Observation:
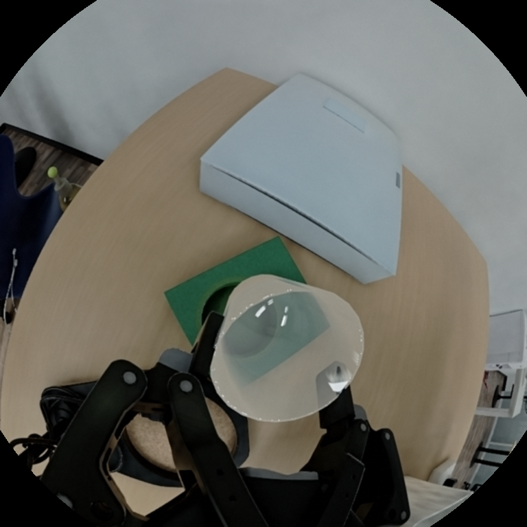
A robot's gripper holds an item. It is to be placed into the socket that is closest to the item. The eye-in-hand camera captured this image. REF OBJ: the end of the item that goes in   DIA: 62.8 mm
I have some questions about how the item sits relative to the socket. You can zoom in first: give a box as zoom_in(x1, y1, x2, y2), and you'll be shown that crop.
zoom_in(160, 190, 360, 390)
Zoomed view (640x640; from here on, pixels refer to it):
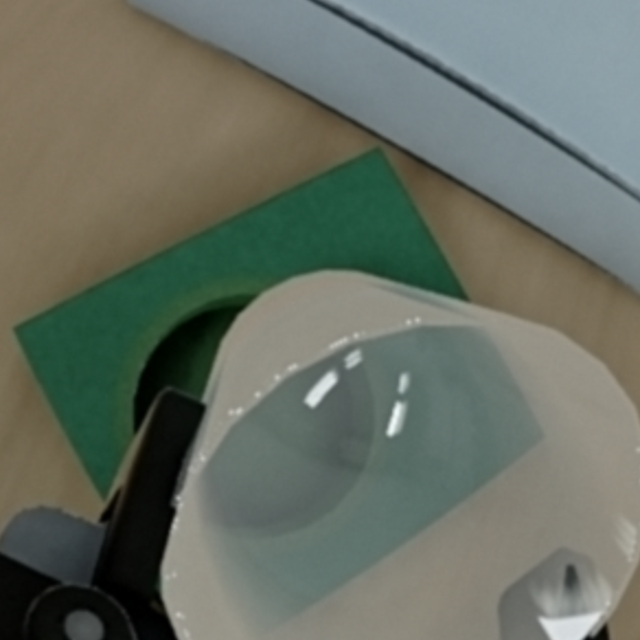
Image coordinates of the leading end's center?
x=333, y=390
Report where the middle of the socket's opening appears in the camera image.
x=257, y=415
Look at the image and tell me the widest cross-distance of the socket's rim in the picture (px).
247 px
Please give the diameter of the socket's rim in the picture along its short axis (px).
241 px
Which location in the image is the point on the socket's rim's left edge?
x=131, y=410
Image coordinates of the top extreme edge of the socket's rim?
x=259, y=293
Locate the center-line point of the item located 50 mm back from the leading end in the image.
x=380, y=476
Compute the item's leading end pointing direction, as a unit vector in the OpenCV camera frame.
[-0.17, -0.10, 0.98]
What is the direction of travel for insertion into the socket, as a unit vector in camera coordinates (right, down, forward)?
[-0.28, 0.27, 0.92]
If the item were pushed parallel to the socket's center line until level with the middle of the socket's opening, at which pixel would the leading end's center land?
x=314, y=393
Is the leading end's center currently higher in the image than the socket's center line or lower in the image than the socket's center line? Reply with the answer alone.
Higher
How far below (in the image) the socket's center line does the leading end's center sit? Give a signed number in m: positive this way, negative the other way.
-0.0063
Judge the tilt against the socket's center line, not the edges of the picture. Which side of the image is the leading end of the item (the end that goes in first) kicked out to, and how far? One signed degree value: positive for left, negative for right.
-5°
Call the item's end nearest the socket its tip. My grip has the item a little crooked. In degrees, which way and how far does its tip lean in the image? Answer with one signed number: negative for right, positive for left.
-5°
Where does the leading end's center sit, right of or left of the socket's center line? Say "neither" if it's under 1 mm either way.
Right
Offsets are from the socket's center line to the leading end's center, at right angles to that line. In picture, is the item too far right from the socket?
Yes
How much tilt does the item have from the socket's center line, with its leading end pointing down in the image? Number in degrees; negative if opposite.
-21
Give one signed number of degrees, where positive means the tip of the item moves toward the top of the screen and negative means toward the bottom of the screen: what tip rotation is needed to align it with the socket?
-21
